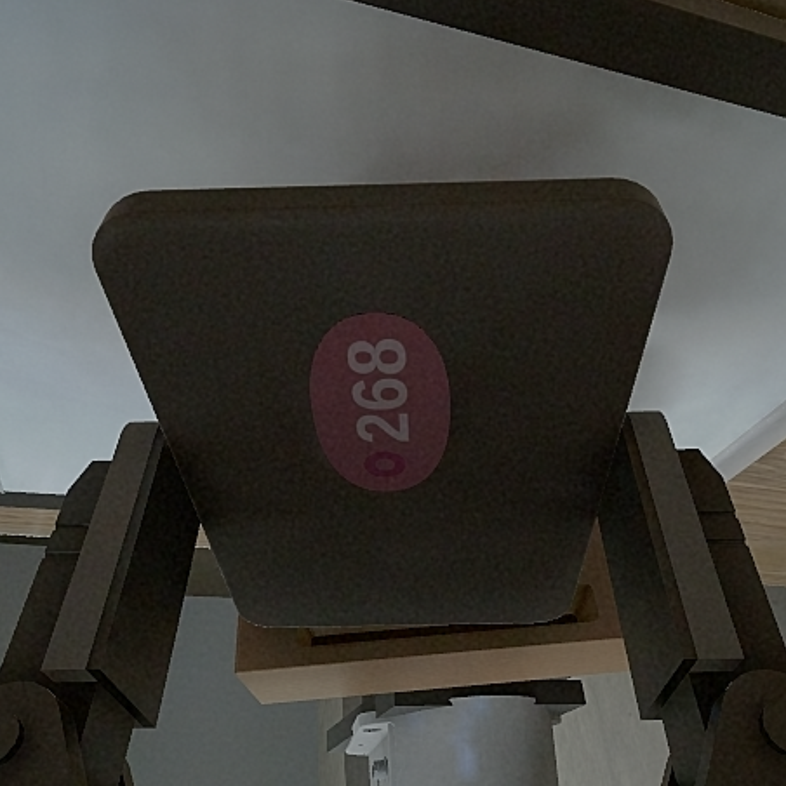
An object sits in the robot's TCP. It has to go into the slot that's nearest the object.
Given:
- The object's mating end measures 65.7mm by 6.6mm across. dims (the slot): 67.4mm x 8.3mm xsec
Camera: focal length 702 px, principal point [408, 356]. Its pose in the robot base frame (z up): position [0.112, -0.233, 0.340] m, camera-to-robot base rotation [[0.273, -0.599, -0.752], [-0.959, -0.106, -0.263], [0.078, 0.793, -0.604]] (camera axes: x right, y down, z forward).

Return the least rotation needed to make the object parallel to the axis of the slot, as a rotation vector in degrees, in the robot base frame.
[3, -8, 0]
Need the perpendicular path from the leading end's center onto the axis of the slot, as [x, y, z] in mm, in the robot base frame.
[2.7, -8.9, -3.1]
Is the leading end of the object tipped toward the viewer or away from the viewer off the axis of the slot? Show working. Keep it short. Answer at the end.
Leading end at [406, 612]
50 mm back along its center line: [395, 463]
If it were straight, that would be at [397, 506]
The difference has a component of 44.6 px away from the viewer
At about 5.98 px/mm, that's 44.6 / 5.98 = 7.5 mm
Its back end leans asin(7.5 / 50) = 9° that way, so its leading end points toward the viewer
=> Toward
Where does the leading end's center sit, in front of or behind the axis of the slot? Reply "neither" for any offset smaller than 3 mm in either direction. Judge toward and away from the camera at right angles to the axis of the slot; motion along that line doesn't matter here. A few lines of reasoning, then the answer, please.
Leading end at [406, 612], slot at [447, 615]
Gap along the axis ≈ 14.5 mm
Pushed straight in, it lands at [407, 632]
Its miss has a component of 18.3 px toward the viewer
Scale that way ≈ 4.6 px/mm
Offset = 18.3 / 4.6 = 4.0 mm
=> In front
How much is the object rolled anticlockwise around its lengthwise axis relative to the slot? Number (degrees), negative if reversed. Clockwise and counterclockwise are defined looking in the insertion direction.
-4
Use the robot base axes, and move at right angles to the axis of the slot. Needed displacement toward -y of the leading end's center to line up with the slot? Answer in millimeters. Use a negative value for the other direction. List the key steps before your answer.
Move to the right ≈ 9.0 mm, along [0.29, -0.95, 0.10]
Move away from the viewer ≈ 4.0 mm, along [0.03, -0.09, -1.00]
y: 9.0 × -0.95 + 4.0 × -0.09 = -8.9 mm
=> 8.9
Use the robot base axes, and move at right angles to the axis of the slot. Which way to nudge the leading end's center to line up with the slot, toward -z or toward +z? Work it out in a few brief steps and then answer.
Move to the right ≈ 9.0 mm, along [0.29, -0.95, 0.10]
Move away from the viewer ≈ 4.0 mm, along [0.03, -0.09, -1.00]
z: 9.0 × 0.1 + 4.0 × -1.0 = -3.1 mm
=> -z
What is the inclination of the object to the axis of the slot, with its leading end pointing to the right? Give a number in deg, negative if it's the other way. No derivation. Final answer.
1
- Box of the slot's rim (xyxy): [297, 583, 600, 647]
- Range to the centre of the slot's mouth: 16.8 cm
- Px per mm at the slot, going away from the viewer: 4.5
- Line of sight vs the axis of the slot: 17°
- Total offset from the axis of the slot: 9.8 mm
